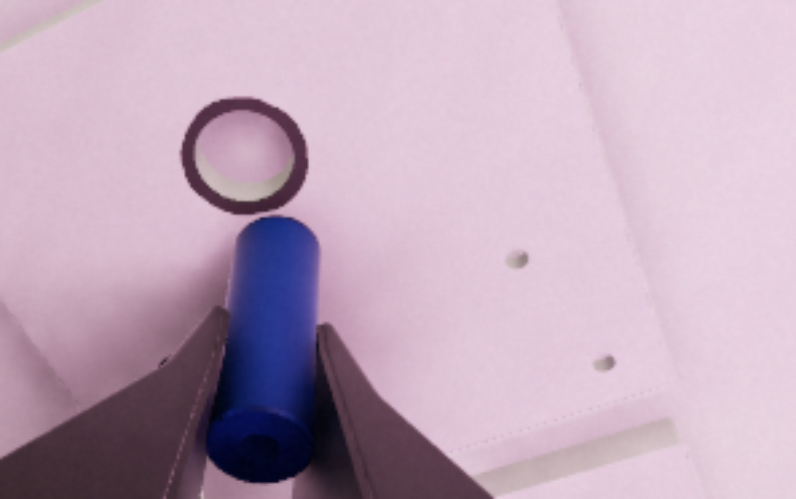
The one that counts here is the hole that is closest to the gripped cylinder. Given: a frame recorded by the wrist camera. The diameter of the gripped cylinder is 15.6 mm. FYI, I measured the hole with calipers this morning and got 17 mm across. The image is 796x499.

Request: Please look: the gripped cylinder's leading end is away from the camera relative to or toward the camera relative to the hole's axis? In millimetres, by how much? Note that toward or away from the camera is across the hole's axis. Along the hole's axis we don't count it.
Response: 16.2 mm away
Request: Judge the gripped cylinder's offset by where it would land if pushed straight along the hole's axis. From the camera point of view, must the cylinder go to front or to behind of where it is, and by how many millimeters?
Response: To front, 16.2 mm
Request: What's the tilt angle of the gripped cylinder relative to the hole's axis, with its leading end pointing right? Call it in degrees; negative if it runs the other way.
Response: -0.5
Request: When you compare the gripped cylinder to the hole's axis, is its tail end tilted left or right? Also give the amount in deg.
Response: 0.5° right
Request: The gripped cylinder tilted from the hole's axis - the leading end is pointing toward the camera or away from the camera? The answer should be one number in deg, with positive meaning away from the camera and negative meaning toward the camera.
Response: -4.2
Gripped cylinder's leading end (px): (277, 250)
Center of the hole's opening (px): (243, 158)
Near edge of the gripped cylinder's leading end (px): (283, 214)
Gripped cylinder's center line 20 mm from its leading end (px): (271, 319)
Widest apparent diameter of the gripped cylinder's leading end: 87 px
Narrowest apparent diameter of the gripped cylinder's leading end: 71 px
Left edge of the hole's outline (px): (193, 150)
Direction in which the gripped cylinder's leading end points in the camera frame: [0.06, -0.62, 0.78]
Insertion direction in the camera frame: [0.06, -0.56, 0.82]
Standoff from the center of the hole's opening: 1.7 mm
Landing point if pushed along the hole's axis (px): (277, 246)
